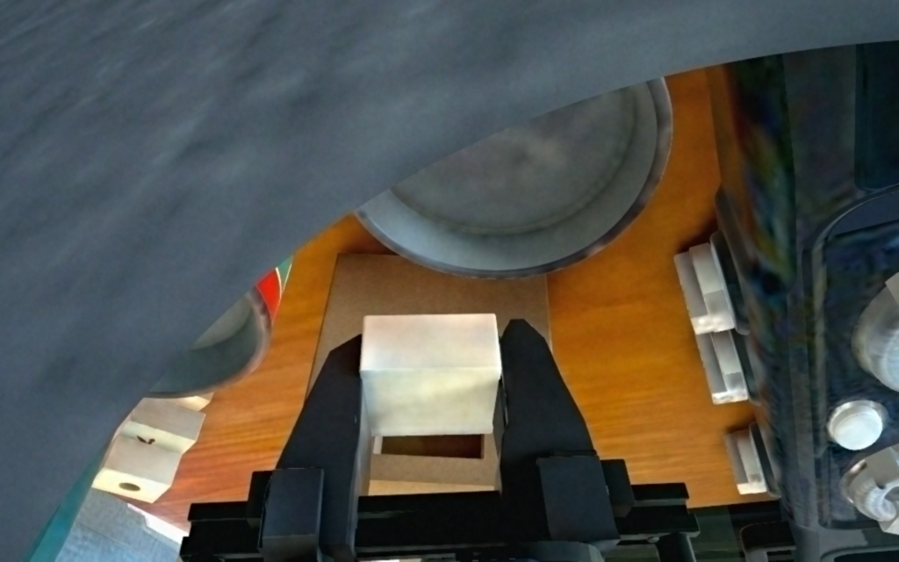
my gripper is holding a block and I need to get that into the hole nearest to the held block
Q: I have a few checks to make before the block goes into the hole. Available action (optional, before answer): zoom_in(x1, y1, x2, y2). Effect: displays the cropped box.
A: zoom_in(340, 320, 560, 540)
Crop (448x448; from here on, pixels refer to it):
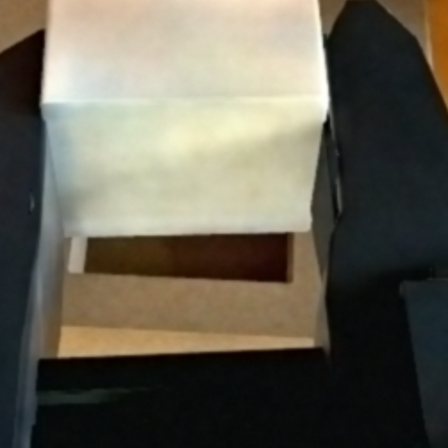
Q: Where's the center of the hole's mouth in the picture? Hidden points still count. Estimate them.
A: x=184, y=224
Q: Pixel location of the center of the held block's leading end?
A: x=185, y=180
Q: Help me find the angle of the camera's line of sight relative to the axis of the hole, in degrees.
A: 27°
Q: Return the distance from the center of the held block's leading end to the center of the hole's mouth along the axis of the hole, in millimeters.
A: 22.5 mm
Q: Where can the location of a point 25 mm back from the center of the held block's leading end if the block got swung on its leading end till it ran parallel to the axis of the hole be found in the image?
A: x=184, y=69
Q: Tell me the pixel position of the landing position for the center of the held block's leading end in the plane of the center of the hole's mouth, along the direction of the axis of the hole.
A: x=186, y=260
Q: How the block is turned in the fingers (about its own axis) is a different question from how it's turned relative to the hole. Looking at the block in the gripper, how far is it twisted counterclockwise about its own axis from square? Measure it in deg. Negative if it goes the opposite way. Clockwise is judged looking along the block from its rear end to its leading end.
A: -1
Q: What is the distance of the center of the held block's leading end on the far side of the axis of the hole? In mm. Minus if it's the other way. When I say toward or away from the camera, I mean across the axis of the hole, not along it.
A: -5.6
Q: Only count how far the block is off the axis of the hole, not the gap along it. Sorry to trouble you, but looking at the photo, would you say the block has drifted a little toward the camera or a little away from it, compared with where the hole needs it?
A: toward
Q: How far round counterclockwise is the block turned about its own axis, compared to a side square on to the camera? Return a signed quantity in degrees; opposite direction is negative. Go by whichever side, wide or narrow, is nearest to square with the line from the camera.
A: 0
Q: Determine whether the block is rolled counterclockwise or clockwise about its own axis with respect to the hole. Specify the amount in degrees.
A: Counterclockwise, 5°
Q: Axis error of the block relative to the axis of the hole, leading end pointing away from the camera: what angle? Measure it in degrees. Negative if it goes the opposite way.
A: -1
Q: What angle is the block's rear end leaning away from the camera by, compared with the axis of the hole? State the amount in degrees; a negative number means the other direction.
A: 1
